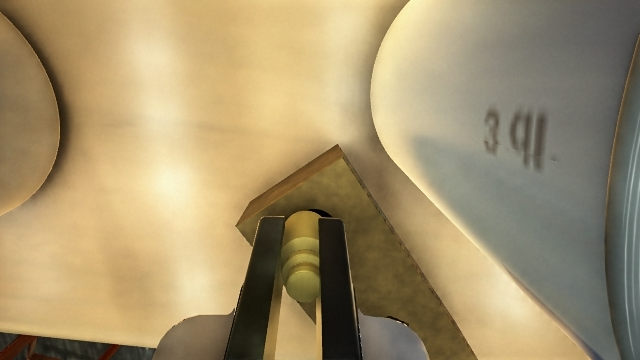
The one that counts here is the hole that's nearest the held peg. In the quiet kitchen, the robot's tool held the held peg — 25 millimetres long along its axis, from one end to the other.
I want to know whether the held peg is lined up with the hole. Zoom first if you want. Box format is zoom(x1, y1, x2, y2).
zoom(240, 170, 370, 300)
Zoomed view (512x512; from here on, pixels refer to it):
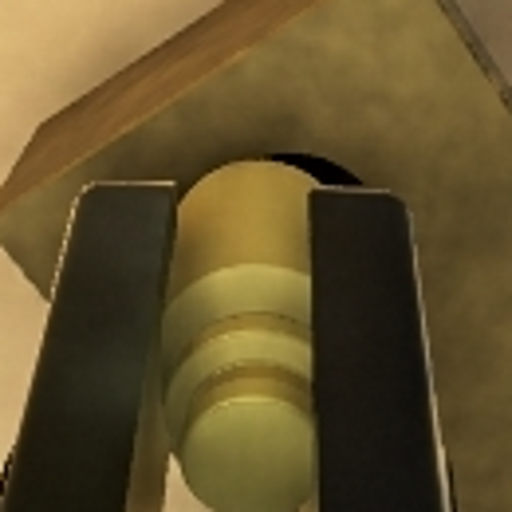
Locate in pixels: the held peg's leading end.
(259, 236)
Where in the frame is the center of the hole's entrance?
(292, 246)
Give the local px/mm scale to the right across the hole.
12.8
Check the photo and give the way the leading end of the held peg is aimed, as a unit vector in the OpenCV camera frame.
[-0.02, -0.33, 0.95]
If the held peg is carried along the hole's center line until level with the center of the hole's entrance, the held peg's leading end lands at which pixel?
(260, 219)
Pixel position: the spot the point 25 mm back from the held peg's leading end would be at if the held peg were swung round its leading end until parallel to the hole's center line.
(243, 434)
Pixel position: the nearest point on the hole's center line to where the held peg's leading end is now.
(291, 264)
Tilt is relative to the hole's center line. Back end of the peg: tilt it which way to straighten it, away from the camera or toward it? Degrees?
Toward the camera, 3°
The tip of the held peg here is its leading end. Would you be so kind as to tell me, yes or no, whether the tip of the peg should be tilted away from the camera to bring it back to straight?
Yes
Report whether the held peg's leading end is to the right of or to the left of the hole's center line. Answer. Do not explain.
left
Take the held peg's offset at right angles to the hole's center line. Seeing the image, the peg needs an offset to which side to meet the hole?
The right
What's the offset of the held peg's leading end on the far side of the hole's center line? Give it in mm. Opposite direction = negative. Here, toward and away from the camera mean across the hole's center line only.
-2.2
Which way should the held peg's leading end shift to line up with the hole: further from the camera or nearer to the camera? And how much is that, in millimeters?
further, 2.2 mm
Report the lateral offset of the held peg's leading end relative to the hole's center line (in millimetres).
3.4 mm
